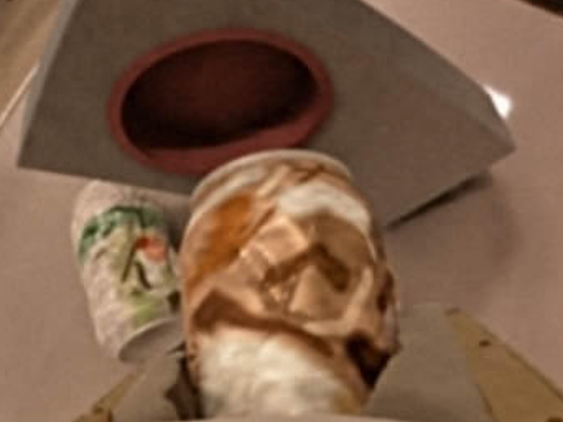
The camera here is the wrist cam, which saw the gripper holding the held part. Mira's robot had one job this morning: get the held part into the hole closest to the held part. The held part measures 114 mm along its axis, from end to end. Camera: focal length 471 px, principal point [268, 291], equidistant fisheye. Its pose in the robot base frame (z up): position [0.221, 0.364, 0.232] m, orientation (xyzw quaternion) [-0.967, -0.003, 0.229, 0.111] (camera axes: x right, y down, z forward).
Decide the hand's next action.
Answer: Shift the held part 11.8 mm left and 18.9 mm towards the camera. Then guide it straight in.
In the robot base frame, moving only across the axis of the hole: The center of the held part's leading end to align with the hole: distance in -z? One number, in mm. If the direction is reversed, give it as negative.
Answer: -22.0
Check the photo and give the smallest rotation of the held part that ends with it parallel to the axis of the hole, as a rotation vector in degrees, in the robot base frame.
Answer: [1, 0, 0]
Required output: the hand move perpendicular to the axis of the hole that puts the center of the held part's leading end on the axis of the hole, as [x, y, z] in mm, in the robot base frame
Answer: [-3.1, -0.8, 22.0]
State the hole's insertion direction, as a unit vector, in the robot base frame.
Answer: [-0.23, 0.97, 0.00]
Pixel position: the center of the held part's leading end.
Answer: [272, 198]
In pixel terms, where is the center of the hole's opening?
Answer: [222, 115]
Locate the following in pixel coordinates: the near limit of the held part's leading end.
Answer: [267, 149]
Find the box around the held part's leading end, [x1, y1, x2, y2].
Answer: [189, 148, 353, 236]
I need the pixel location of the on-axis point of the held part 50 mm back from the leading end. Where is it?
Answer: [297, 345]
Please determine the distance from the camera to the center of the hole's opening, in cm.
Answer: 15.5 cm
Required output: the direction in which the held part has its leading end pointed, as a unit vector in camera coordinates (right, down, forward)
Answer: [-0.15, -0.93, 0.33]
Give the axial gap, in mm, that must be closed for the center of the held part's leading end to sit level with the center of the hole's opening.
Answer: 23.4 mm
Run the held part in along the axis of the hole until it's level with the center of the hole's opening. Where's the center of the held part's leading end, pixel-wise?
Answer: [262, 143]
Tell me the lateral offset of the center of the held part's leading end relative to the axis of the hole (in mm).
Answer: 22.3 mm
